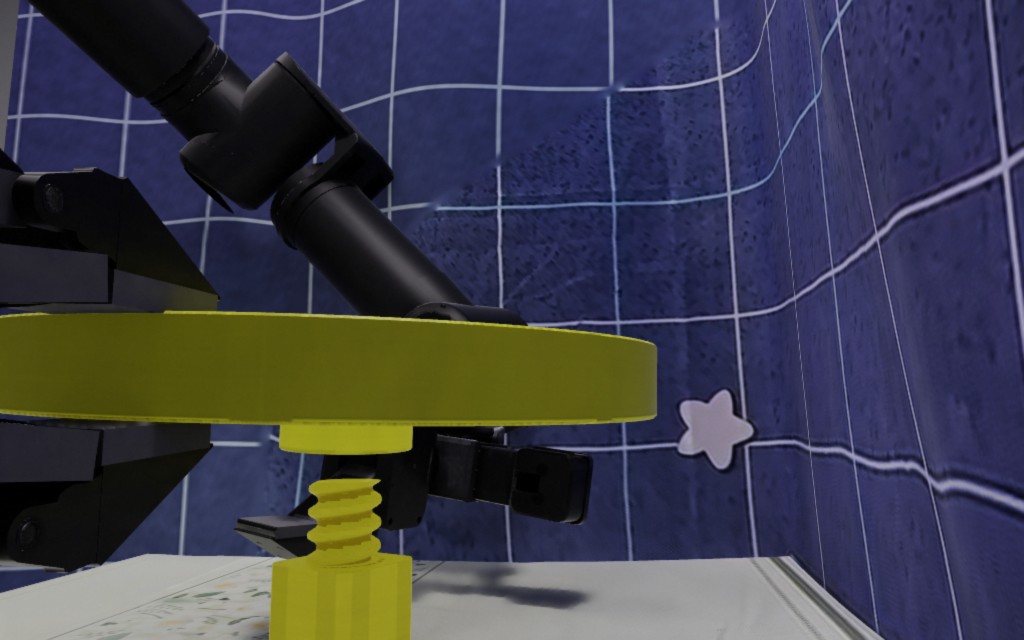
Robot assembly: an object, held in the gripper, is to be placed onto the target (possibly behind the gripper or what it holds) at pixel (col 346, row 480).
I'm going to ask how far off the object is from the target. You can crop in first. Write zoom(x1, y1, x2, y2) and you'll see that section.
zoom(240, 280, 470, 510)
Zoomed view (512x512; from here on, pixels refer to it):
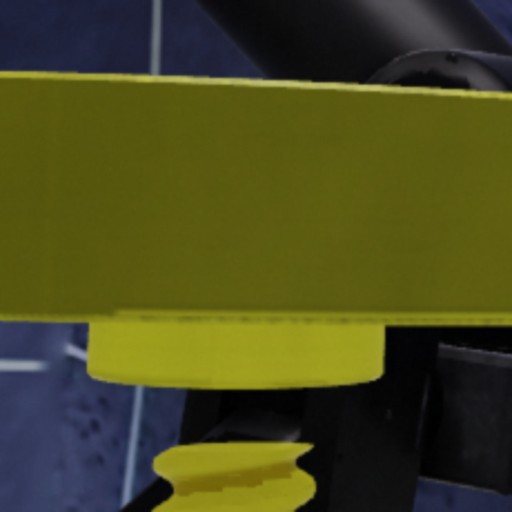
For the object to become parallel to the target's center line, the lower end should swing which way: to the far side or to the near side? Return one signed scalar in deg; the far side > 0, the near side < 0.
-4
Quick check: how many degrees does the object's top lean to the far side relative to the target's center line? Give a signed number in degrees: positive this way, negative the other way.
-4
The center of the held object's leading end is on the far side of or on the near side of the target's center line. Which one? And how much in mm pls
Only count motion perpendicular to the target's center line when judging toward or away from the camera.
Hard to tell from this view: probably between 1.0 mm to the near side and 18.0 mm to the far side. A closer look or another angle would help.
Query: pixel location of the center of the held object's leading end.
(237, 375)
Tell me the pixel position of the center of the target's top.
(237, 447)
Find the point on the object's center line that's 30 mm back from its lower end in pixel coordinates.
(246, 165)
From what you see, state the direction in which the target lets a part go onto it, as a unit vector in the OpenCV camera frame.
[0.01, 0.99, -0.15]
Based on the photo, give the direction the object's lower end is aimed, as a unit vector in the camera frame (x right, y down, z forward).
[-0.02, 1.00, -0.09]
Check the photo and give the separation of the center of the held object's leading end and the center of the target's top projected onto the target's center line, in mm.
9.6 mm
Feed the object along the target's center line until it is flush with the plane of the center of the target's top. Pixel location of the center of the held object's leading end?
(235, 443)
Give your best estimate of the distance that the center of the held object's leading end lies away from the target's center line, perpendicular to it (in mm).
7.6 mm
